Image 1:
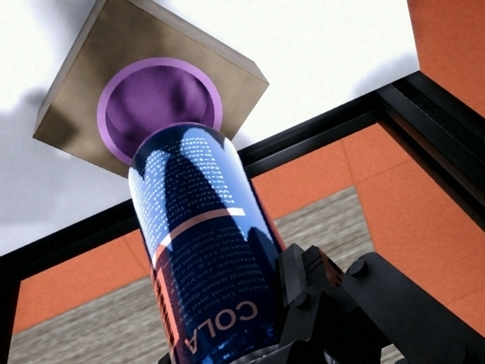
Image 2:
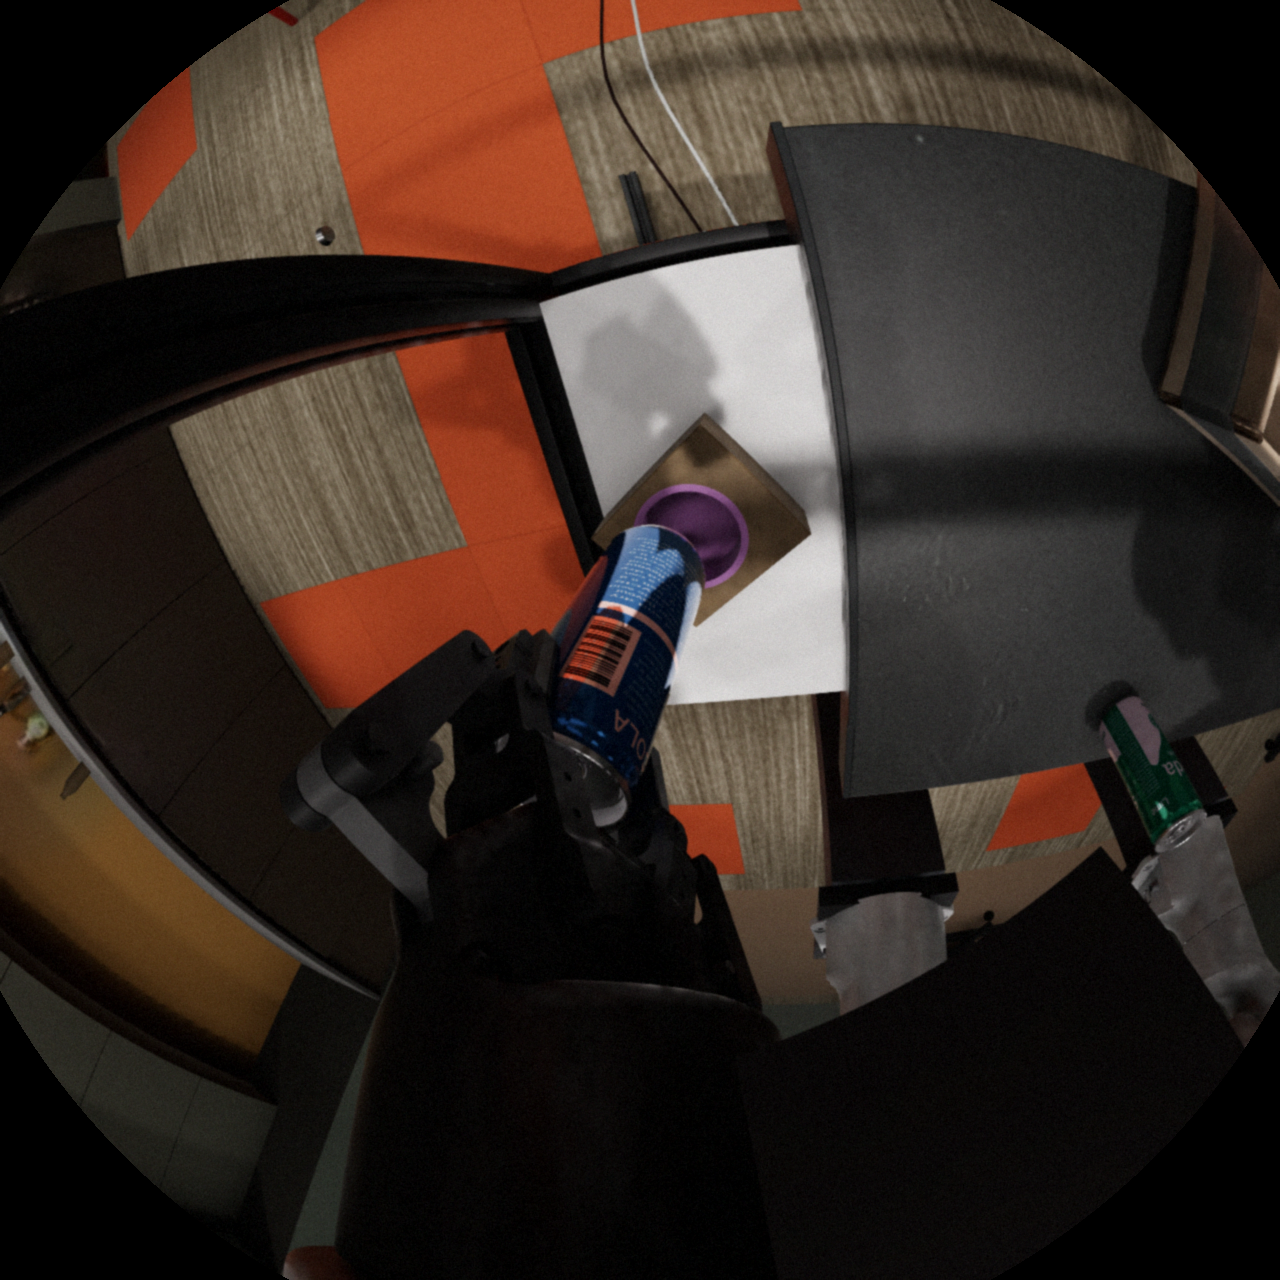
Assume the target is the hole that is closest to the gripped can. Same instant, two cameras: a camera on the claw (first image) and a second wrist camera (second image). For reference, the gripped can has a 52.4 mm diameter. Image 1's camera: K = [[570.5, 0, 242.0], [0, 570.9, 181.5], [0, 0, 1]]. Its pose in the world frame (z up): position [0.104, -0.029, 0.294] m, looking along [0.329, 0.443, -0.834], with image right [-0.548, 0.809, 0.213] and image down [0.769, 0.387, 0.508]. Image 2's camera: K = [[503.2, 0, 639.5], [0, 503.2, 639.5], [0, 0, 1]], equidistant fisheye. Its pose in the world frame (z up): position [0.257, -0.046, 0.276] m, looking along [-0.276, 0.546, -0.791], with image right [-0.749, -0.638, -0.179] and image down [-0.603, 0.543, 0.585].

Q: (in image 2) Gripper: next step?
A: Tilt the gripped can's tail end 5° right and 5° towards the camera, pivoting on its leading end. Shift the gripped can 13 mm right and 8 mm towards the camera. Then slide it straight in.
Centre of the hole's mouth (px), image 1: (161, 117)
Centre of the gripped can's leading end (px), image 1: (180, 163)
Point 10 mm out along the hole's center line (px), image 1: (163, 126)
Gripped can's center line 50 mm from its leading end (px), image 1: (205, 229)
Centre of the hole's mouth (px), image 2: (690, 539)
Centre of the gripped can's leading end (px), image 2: (657, 565)
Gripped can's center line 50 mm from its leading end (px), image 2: (628, 624)
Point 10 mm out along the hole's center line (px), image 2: (688, 547)
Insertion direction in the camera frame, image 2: [0.18, -0.58, 0.79]
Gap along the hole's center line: 24 mm
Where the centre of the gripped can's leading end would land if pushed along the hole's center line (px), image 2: (663, 544)
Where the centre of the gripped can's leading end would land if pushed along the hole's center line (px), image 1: (175, 140)
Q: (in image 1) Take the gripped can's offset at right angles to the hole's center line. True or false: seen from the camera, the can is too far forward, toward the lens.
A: False
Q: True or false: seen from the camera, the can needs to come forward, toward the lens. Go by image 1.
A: True
